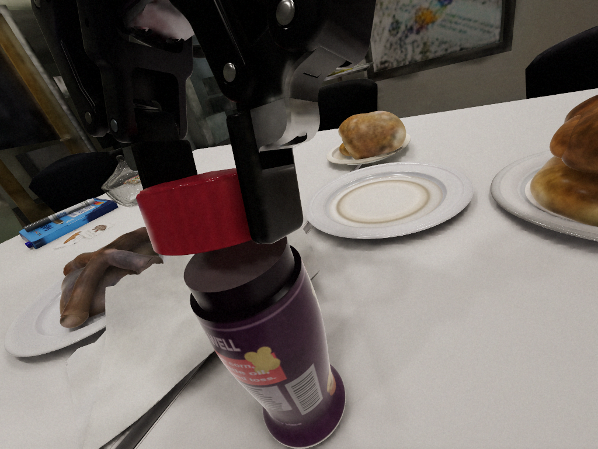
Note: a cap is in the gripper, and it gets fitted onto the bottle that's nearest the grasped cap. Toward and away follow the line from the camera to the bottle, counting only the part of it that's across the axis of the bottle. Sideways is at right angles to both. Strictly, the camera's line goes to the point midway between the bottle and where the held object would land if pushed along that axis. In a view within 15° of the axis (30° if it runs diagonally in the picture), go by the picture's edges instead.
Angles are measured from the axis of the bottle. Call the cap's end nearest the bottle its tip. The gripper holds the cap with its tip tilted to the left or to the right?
The tip is tilted to the left.
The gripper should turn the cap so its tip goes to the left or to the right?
So the tip goes to the right.
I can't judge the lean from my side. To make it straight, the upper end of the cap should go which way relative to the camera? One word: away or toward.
toward
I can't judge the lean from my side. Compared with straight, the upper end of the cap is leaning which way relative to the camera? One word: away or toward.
away
